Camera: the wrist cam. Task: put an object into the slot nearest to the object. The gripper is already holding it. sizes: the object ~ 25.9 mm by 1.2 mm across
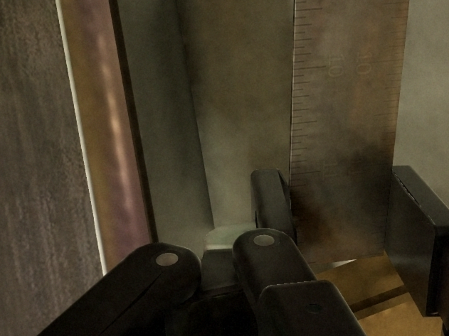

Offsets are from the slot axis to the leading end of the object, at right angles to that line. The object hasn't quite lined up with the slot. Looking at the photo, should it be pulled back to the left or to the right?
It should be pulled back to the right.
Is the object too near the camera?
No
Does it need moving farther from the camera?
No.
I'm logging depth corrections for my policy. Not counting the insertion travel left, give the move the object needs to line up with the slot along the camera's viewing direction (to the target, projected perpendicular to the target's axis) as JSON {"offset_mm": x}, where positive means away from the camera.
{"offset_mm": -4}
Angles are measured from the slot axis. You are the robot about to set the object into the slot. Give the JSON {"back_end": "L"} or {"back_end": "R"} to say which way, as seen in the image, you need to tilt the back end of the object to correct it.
{"back_end": "L"}
